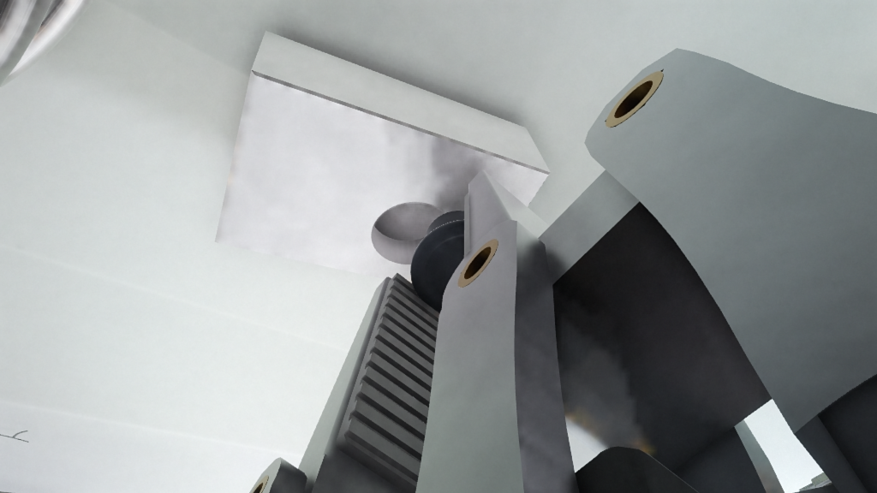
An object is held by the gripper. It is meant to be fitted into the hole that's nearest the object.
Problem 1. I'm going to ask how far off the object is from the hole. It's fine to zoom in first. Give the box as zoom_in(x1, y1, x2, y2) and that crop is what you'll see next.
zoom_in(300, 60, 610, 370)
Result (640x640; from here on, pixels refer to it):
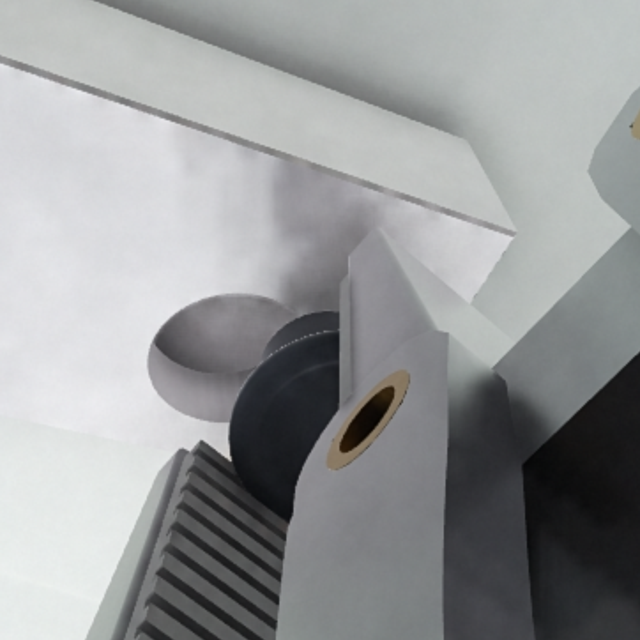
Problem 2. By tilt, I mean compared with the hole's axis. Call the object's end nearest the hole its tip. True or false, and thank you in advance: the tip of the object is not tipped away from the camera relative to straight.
False
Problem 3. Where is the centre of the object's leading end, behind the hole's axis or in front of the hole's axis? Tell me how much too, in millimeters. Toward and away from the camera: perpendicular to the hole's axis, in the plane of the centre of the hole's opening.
0 mm
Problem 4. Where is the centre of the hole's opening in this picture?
x=232, y=361
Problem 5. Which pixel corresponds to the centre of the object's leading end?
x=324, y=370
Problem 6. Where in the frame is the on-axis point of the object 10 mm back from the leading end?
x=334, y=408
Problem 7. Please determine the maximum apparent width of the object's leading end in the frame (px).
132 px
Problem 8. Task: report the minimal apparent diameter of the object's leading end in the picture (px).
116 px
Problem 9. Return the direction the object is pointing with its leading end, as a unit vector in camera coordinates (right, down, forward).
[-0.08, -0.46, 0.88]
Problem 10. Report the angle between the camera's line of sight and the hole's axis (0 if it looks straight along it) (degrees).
40°
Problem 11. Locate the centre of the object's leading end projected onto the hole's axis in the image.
x=236, y=389
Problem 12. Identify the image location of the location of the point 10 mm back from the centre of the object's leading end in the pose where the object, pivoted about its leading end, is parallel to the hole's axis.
x=338, y=425
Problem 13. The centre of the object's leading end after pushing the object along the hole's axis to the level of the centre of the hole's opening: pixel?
x=317, y=342
